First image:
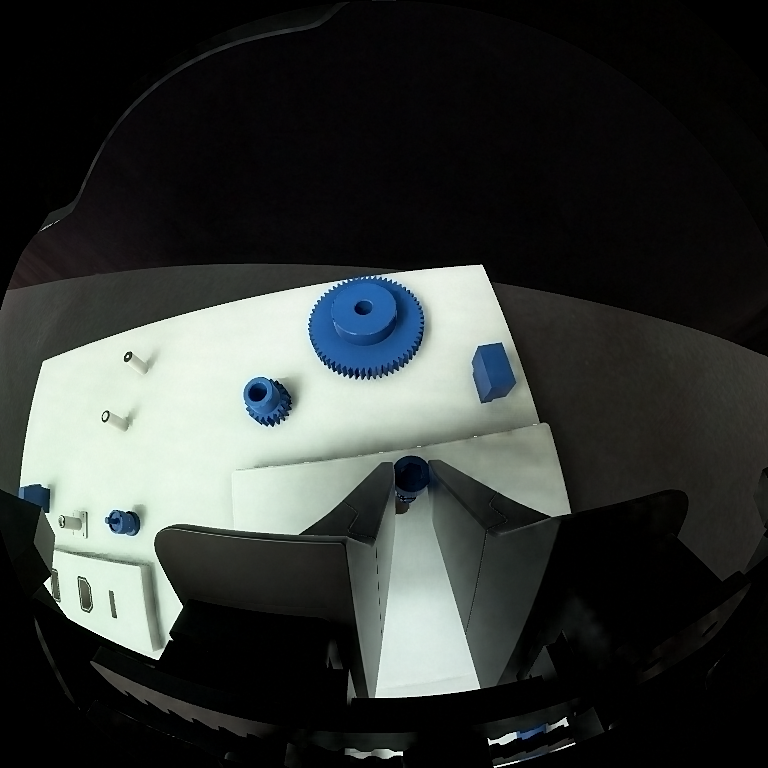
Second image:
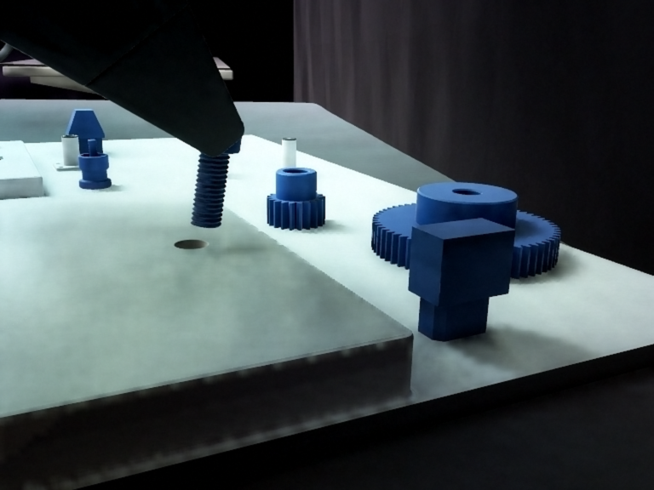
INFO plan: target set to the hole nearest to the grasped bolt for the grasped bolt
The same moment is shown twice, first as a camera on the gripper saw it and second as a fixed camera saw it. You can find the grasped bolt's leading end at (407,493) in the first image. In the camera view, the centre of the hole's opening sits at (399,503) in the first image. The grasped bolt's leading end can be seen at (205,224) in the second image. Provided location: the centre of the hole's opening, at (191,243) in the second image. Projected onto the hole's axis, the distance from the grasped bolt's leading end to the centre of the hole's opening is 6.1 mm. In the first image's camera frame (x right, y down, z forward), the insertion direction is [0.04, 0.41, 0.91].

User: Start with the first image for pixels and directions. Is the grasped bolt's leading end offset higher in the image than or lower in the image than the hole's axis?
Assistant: higher
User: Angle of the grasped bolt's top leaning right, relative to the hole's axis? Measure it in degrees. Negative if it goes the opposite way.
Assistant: +1
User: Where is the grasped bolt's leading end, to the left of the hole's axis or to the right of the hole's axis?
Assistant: right
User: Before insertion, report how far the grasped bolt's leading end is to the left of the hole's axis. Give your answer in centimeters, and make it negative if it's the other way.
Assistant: -0.29
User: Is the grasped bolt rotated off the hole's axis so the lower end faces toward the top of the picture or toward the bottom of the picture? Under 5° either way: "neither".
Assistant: down
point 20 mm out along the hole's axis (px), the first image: (400,500)
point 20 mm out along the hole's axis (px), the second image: (189,171)
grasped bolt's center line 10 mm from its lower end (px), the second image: (210,187)
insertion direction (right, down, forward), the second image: [-0.03, 0.96, 0.28]
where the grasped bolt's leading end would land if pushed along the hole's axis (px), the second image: (206,246)
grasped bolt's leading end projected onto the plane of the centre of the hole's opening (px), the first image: (406,494)
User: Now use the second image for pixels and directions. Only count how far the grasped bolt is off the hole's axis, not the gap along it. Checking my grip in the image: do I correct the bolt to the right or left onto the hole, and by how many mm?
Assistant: Left, 4.0 mm
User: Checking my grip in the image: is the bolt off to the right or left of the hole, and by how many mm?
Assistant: Right, 4.0 mm
